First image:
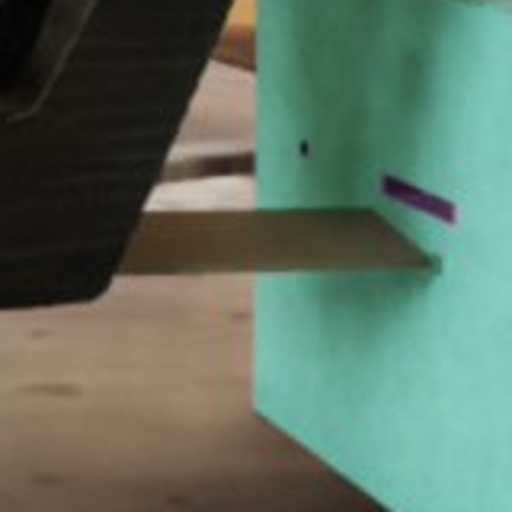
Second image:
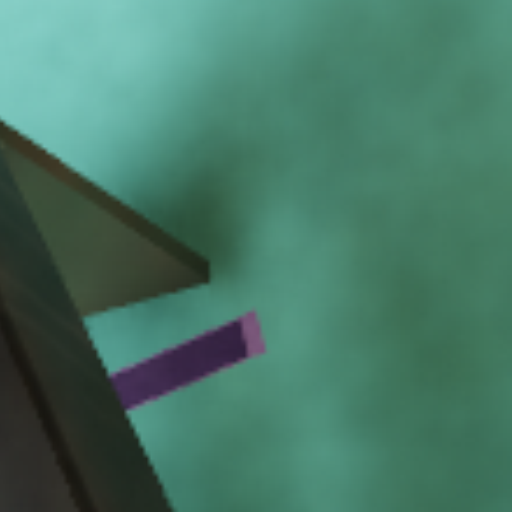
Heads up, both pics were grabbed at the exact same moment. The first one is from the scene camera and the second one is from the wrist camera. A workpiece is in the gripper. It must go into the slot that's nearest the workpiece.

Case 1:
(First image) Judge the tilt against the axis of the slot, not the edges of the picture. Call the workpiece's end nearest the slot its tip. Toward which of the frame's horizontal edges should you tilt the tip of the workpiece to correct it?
Toward the top edge
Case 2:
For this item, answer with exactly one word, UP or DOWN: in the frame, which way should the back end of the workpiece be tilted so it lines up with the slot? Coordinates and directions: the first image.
DOWN
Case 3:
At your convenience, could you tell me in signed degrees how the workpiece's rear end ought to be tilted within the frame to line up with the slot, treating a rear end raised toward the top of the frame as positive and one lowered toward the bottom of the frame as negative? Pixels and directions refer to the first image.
-2°
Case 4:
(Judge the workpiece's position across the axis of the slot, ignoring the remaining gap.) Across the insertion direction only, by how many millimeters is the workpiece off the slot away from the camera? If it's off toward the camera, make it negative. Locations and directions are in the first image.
+1.4 mm
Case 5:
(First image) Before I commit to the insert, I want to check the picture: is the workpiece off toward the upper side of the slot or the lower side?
It's off toward the lower side in the picture.
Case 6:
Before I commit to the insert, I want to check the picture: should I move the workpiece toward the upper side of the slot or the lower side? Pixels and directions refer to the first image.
Move it toward the upper side in the picture.
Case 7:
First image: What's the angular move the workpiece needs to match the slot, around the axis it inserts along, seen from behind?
10 degrees counterclockwise
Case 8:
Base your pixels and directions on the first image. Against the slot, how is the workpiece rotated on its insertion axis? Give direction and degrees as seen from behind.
Clockwise 10°
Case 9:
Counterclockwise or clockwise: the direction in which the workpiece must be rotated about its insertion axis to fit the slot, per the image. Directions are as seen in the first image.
counterclockwise
